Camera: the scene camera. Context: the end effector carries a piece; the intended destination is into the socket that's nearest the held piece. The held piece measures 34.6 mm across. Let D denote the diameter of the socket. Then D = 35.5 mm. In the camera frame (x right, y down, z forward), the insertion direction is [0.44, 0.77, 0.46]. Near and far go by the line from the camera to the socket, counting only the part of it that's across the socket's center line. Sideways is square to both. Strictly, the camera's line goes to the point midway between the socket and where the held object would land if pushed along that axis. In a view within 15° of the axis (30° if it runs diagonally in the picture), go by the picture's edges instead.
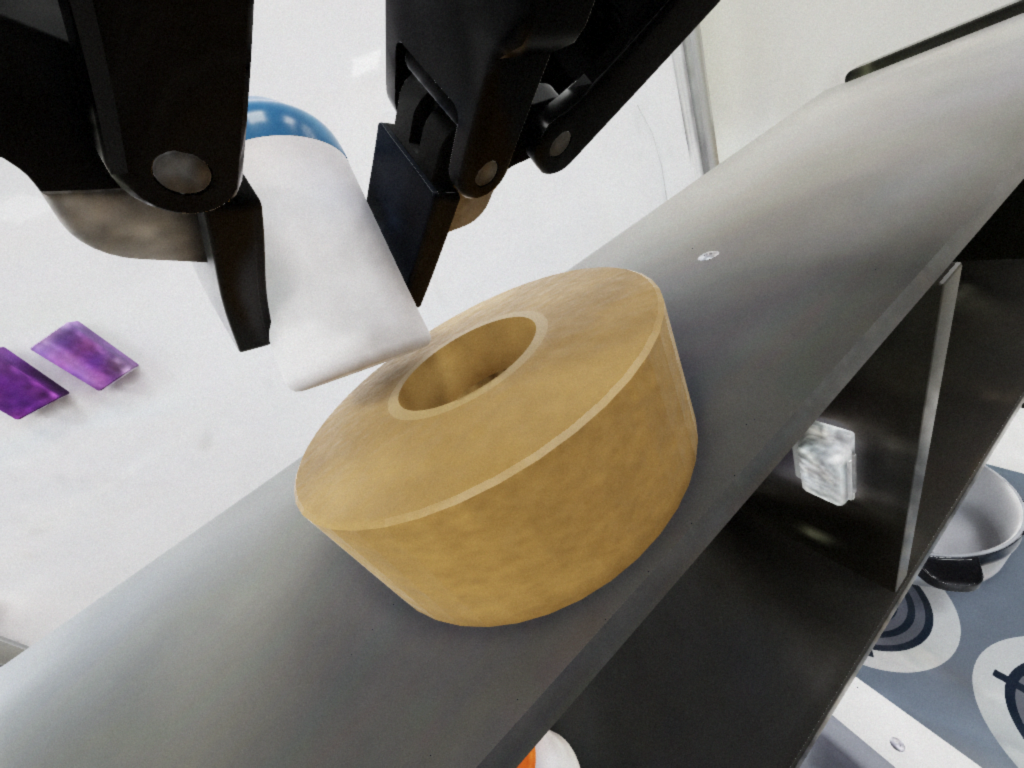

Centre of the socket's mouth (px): (465, 358)
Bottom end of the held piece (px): (367, 367)
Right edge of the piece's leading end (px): (433, 343)
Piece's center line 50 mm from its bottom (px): (275, 158)
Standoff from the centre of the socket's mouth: 6.8 mm
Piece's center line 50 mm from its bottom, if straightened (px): (194, 148)
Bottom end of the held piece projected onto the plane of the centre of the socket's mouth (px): (384, 388)
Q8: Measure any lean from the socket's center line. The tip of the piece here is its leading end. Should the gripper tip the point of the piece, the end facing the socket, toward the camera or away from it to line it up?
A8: Away from it
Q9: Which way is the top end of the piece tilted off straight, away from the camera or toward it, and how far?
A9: Away from the camera, 15 degrees
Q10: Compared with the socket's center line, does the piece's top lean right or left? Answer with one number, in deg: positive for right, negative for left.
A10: 13
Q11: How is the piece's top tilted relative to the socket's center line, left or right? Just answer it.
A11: Right
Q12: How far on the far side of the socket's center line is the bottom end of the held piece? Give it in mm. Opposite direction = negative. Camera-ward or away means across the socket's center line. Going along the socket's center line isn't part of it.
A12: 14.9
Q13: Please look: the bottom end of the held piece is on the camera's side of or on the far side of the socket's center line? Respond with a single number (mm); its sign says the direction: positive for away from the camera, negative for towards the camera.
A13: 14.9
